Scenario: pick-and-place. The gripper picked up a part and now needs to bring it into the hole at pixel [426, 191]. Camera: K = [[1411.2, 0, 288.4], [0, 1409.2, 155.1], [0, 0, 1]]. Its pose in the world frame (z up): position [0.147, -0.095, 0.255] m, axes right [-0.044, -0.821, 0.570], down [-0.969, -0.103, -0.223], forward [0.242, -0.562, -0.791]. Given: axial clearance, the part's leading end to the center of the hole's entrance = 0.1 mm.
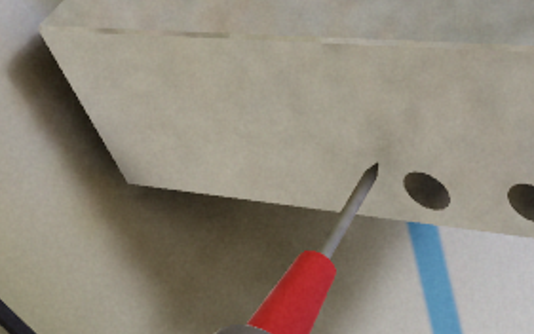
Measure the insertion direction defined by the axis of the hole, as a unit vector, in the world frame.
[0.75, -0.66, 0.00]
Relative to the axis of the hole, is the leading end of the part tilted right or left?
left
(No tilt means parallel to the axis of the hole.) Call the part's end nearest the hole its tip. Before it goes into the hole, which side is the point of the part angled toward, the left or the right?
It's angled toward the left.
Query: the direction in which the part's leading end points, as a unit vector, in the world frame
[0.75, -0.65, -0.15]
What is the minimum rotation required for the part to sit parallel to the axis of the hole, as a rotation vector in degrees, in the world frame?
[-6, -6, 0]
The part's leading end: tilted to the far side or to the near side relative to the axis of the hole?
far side
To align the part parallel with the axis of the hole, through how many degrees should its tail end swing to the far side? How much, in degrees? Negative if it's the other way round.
8
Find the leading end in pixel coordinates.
(378, 161)
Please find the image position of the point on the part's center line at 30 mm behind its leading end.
(292, 306)
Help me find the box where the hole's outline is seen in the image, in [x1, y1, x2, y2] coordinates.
[403, 171, 450, 210]
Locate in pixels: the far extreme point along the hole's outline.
(417, 203)
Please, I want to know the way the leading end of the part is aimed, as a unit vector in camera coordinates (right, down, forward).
[0.42, -0.63, 0.66]
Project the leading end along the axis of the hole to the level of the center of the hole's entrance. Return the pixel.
(379, 160)
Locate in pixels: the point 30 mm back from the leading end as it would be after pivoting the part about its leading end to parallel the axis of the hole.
(272, 312)
